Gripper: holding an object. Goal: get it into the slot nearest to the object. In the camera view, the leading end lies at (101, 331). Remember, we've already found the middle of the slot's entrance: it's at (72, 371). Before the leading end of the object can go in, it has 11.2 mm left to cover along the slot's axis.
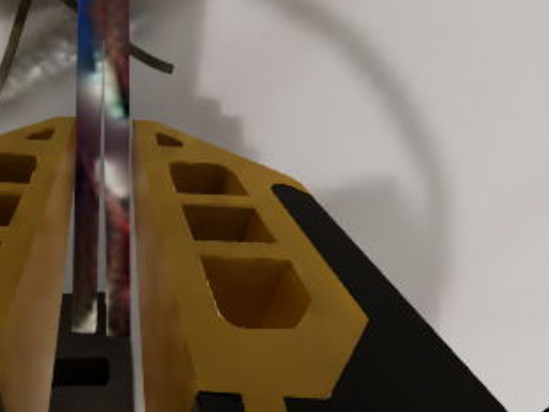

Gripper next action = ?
Swing the object's rear end 5 degrees left and 4 degrees to the near side, pivoting on its leading end. Shift the object 8.1 mm left. Then slide it straight in.
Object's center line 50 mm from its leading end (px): (102, 135)
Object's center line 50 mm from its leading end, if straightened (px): (84, 142)
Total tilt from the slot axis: 7 degrees
